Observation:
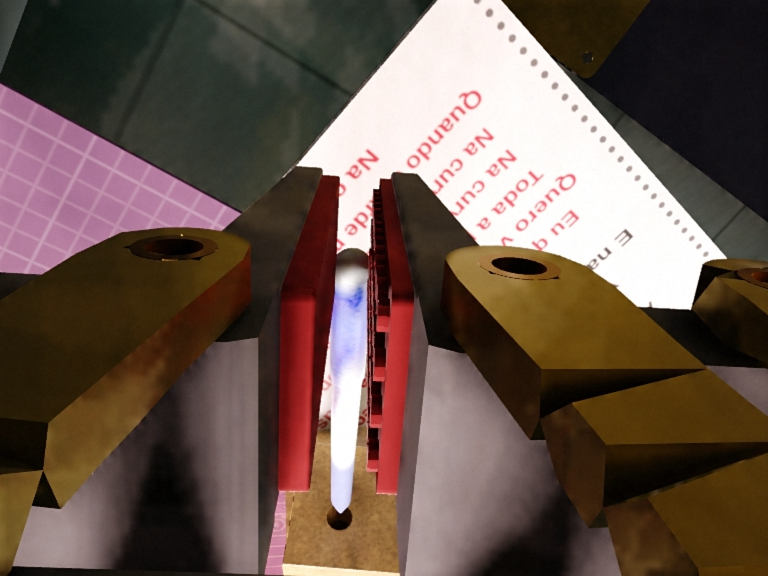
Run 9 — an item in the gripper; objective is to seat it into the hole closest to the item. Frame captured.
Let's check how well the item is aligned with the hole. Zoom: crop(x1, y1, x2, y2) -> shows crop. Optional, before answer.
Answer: crop(290, 450, 390, 550)
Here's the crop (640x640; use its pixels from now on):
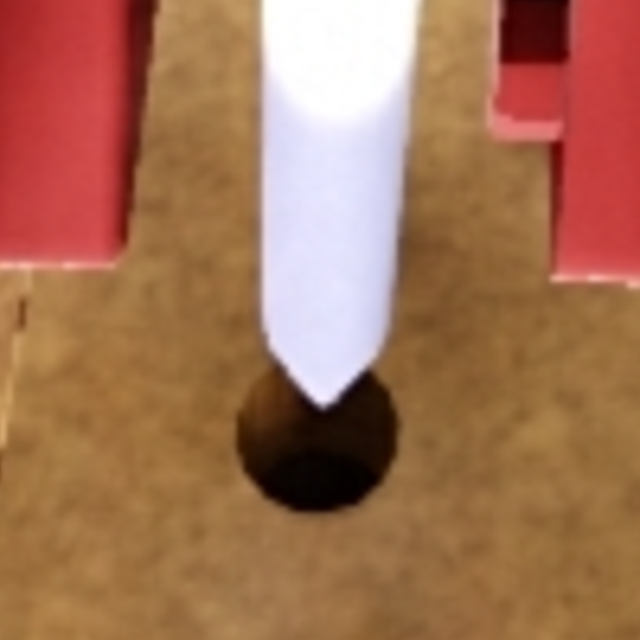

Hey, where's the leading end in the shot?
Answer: (323, 390)

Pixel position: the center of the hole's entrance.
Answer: (317, 432)

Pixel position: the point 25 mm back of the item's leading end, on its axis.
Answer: (329, 253)

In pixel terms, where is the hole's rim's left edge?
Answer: (234, 434)

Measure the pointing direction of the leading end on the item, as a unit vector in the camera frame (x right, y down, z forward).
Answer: [-0.07, 0.57, 0.82]

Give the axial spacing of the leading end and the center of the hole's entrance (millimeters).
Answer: 2.7

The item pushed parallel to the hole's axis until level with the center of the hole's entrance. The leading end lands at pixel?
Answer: (323, 409)

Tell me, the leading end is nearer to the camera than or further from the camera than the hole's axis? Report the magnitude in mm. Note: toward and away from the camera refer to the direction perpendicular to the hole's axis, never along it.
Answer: 1.3 mm further

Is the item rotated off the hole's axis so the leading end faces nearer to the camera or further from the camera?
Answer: further

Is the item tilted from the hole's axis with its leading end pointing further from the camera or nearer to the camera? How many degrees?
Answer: 8 degrees further
